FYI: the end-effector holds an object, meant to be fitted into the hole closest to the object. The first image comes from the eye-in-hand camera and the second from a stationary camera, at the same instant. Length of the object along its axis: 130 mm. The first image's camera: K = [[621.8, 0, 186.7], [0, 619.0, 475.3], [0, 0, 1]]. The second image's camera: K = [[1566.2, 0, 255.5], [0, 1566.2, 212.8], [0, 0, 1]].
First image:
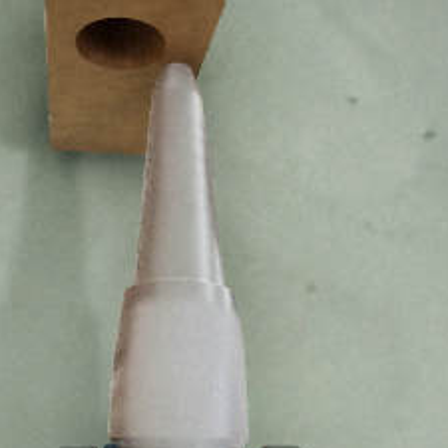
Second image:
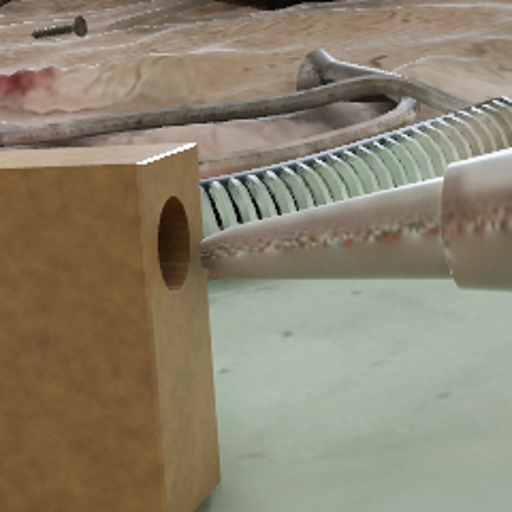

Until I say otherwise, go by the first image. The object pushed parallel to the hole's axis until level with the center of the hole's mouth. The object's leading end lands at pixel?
[175, 62]
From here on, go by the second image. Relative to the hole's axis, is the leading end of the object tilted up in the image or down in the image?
Down
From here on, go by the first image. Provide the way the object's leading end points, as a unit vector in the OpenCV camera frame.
[-0.01, -1.00, 0.02]
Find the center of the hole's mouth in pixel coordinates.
[121, 45]
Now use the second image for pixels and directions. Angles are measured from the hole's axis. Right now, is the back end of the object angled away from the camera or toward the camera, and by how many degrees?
Toward the camera, 4 degrees
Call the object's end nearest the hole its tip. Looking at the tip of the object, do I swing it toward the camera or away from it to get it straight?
Toward
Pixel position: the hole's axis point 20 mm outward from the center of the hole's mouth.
[321, 240]
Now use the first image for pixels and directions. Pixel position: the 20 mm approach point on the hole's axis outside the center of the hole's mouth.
[126, 184]
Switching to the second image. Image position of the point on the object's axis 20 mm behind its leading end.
[344, 239]
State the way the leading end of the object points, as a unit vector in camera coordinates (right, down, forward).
[-0.94, 0.12, 0.32]
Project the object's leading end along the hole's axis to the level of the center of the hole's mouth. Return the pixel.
[196, 256]
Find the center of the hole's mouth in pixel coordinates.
[174, 244]
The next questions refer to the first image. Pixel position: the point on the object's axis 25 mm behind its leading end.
[176, 230]
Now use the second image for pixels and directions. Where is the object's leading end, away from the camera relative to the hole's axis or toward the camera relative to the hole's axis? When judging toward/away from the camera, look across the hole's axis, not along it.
Away
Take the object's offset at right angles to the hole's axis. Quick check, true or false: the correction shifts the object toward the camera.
True
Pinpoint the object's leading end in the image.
[206, 256]
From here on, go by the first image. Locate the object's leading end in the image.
[176, 72]
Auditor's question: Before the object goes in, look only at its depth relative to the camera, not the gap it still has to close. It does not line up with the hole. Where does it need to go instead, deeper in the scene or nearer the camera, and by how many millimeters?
Nearer the camera, 4.5 mm
